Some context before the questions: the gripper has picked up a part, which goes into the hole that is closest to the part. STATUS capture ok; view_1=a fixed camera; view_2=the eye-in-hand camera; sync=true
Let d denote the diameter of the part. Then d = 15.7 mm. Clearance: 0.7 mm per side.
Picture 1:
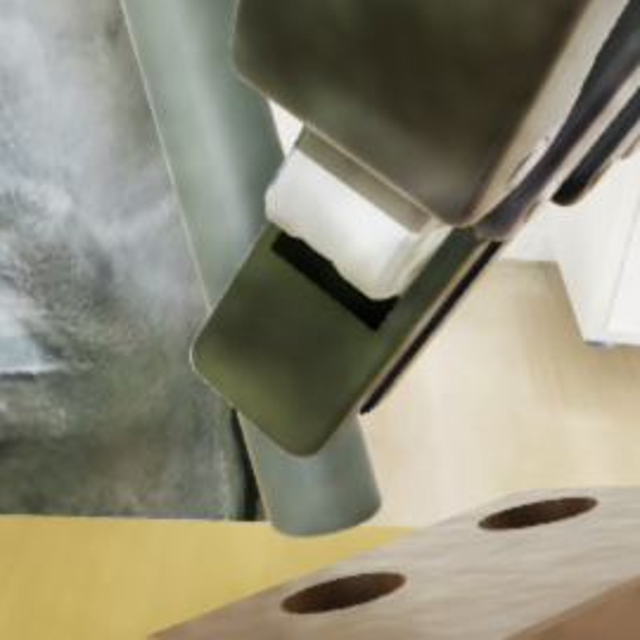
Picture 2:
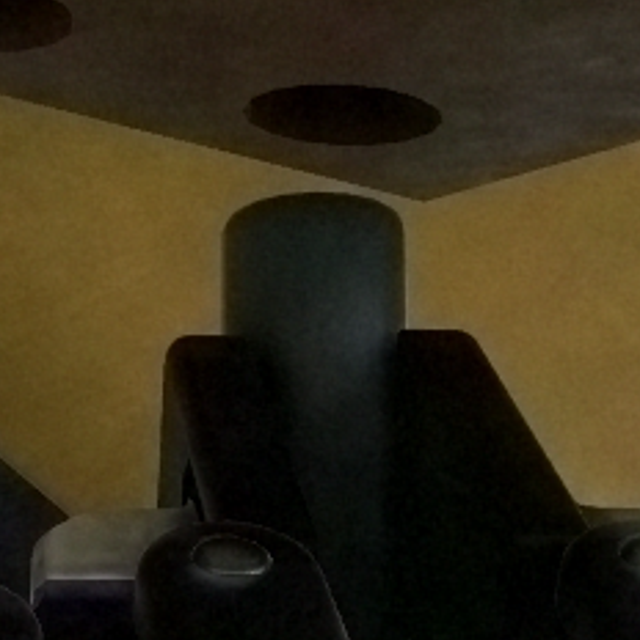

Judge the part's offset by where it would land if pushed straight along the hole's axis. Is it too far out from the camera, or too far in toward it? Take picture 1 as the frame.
Too far out from the camera, 1.7 mm.
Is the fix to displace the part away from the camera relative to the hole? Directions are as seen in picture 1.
No
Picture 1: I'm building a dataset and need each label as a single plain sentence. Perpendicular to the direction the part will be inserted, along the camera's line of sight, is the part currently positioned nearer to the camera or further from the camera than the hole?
It is positioned further from the camera.
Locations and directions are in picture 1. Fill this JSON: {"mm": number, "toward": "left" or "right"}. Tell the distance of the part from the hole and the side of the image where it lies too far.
{"mm": 1.0, "toward": "right"}
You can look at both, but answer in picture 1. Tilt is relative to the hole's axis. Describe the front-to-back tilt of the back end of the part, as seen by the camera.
Leaning toward the camera
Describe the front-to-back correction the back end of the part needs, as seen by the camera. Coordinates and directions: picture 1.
Leaning away from the camera
